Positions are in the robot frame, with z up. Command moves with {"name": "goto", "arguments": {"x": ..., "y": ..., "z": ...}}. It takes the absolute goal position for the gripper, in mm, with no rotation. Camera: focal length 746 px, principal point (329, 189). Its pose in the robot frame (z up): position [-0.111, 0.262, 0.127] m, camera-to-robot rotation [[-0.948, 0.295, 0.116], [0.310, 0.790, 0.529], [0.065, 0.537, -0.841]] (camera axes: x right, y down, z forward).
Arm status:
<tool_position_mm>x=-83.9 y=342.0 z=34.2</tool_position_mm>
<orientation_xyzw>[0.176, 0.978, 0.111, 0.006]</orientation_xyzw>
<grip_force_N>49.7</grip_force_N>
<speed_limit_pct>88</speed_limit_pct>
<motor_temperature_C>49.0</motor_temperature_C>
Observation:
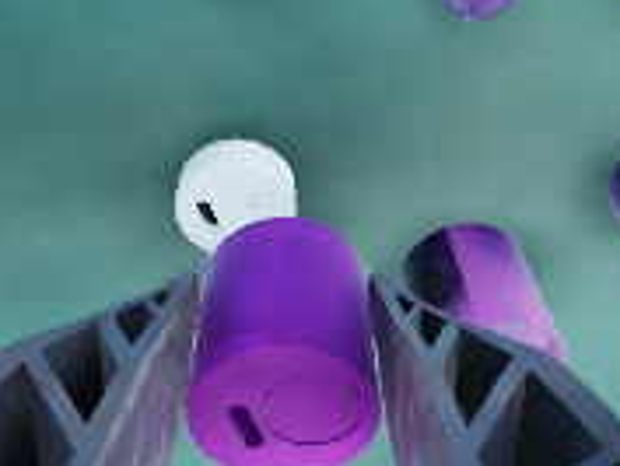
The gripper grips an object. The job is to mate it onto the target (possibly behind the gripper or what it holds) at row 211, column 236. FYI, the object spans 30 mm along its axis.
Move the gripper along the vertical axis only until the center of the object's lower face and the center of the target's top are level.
{"name": "goto", "arguments": {"x": -83.9, "y": 342.0, "z": 16.1}}
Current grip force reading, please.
49.7 N
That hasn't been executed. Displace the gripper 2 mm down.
{"name": "goto", "arguments": {"x": -83.9, "y": 342.0, "z": 32.2}}
